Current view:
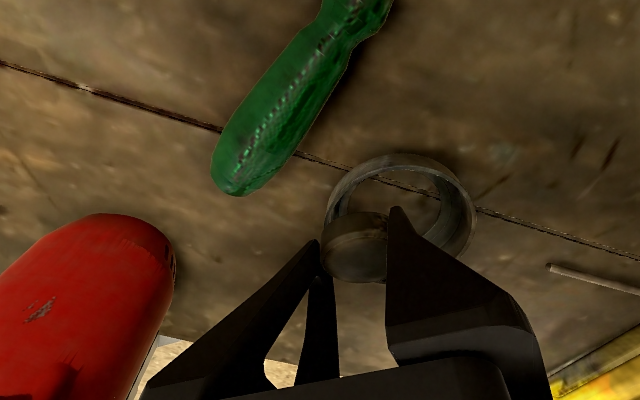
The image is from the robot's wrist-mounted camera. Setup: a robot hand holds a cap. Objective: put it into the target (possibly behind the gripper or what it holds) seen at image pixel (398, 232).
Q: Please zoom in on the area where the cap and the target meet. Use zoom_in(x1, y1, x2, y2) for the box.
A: zoom_in(190, 50, 540, 400)
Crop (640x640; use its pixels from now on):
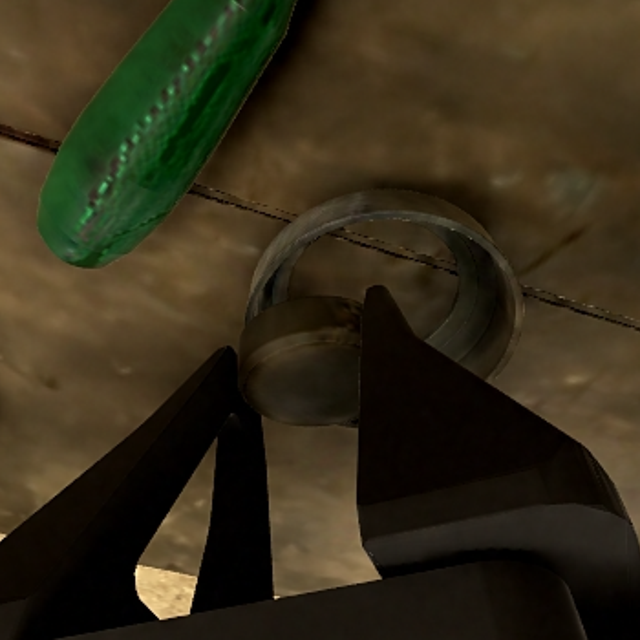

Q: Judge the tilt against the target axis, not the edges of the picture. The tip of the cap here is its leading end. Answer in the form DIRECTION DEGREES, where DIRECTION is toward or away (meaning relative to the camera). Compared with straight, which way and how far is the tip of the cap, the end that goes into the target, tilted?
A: toward 13.2

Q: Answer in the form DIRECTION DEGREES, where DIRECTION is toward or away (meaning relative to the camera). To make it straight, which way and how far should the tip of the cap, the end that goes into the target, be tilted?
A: away 13.2

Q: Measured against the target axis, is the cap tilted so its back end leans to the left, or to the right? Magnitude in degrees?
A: Right, 0.8°

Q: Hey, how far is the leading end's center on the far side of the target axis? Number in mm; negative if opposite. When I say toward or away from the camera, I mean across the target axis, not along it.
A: -9.7

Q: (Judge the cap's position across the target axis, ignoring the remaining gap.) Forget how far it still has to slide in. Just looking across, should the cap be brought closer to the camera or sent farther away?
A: farther away

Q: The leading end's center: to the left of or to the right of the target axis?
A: Left

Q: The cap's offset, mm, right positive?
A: -15.0 mm

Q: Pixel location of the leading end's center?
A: (313, 344)

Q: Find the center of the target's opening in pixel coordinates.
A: (381, 332)

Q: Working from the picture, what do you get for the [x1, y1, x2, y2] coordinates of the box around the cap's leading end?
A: [237, 293, 389, 387]

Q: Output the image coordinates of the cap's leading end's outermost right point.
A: (390, 333)

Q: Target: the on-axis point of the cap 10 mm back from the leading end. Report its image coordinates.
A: (317, 384)

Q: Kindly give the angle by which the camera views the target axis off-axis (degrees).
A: 39.2°

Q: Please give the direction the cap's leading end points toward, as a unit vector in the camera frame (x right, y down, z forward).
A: [-0.02, -0.72, 0.69]

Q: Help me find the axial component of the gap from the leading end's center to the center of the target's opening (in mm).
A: 12.8 mm

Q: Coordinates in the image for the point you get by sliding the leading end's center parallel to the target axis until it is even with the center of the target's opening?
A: (310, 308)

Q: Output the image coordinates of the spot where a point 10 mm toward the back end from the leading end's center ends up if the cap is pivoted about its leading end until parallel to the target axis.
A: (315, 377)
